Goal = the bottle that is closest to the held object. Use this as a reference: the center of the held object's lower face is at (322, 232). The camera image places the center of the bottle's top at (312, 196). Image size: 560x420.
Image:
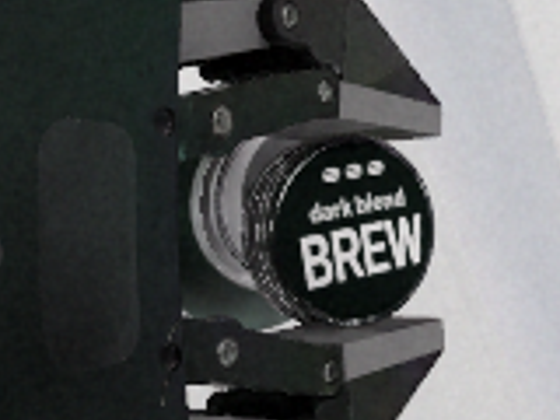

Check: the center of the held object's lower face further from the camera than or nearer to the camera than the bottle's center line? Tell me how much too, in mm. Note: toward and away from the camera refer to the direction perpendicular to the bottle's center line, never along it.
2 mm nearer
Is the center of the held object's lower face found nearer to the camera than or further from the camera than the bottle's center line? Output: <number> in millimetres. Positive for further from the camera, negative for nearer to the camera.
-2
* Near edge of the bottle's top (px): (241, 204)
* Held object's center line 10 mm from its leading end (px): (341, 231)
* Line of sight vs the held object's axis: 23°
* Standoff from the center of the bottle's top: 10 mm
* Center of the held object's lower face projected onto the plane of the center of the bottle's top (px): (305, 233)
